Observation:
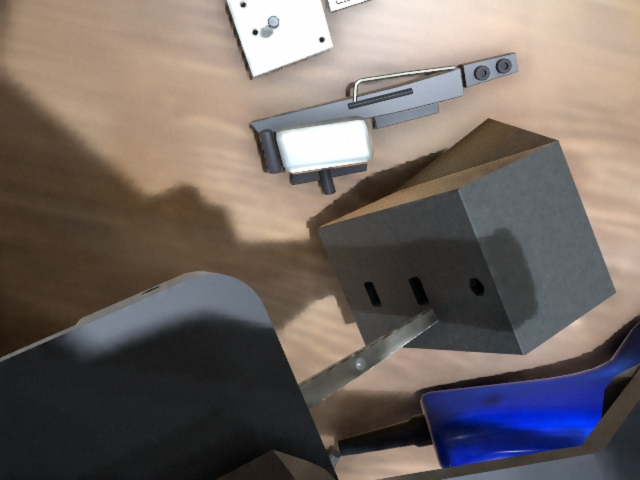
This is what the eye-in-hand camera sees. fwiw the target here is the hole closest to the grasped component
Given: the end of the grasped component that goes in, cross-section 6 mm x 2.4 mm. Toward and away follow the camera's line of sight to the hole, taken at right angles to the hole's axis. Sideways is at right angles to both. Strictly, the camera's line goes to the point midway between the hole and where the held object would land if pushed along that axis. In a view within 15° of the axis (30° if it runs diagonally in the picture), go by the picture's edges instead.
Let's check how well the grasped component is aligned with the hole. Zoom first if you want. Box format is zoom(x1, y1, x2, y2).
zoom(340, 230, 490, 380)
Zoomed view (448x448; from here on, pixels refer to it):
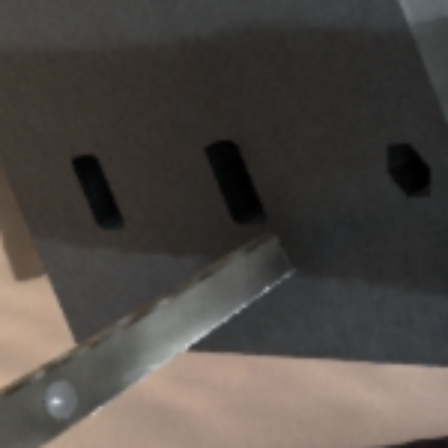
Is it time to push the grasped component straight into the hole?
Not yet. Shift the grasped component 0.88 cm up in the image and 0.29 cm away from the camera. Then guide it straight in.
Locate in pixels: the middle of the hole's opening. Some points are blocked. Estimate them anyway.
(234, 182)
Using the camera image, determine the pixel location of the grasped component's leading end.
(282, 250)
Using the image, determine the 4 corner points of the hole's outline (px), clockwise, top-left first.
(201, 142), (235, 139), (269, 223), (234, 225)
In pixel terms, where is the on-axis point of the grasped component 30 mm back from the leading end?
(70, 382)
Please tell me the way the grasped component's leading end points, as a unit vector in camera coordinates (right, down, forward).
[0.79, -0.39, 0.47]
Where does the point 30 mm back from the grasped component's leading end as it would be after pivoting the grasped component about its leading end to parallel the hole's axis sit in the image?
(65, 378)
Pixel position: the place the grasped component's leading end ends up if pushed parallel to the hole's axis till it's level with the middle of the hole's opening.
(289, 246)
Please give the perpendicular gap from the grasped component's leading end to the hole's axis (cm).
0.93 cm
